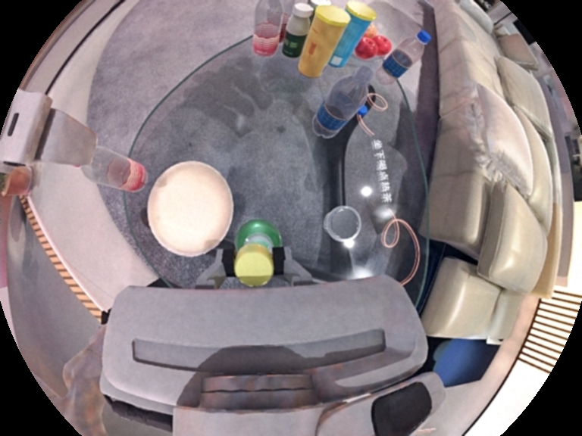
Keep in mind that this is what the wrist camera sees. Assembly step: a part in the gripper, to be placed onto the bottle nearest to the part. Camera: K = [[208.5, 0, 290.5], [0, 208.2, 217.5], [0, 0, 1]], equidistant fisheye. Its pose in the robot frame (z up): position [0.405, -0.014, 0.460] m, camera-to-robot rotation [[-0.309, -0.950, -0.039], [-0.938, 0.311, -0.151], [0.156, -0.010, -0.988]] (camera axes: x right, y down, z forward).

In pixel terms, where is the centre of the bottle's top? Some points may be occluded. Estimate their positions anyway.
(258, 249)

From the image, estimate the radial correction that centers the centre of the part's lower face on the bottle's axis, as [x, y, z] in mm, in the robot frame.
[3.0, -4.7, 0.0]

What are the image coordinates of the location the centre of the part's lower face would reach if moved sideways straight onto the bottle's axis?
(258, 256)

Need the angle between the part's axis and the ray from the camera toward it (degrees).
20 degrees

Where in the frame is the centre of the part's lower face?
(254, 261)

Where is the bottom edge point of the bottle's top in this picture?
(258, 262)

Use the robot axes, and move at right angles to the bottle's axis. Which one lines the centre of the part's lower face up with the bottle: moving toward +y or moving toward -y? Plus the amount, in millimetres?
-y, 5 mm

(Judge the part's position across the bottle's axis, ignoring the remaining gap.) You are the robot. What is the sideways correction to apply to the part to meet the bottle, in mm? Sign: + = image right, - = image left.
+4 mm

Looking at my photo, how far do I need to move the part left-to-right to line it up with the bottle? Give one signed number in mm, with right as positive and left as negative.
+4 mm

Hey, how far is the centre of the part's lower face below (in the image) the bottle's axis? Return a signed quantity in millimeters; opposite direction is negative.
4

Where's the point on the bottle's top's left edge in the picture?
(245, 249)

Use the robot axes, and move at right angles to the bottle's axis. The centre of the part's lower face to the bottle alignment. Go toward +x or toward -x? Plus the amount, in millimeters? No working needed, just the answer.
+x, 3 mm

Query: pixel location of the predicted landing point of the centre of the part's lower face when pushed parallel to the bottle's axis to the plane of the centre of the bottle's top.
(255, 253)

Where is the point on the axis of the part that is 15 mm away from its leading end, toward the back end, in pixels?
(253, 267)

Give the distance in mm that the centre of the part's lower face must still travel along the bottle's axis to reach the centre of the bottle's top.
Can't tell exactly from nearly end-on: probably 32 to 54 mm. A look from the side would settle it.

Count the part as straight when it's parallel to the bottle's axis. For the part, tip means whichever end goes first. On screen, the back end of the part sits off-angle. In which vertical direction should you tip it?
Up

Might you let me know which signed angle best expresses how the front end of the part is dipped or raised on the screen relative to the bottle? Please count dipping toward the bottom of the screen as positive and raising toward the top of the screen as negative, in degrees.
-9°
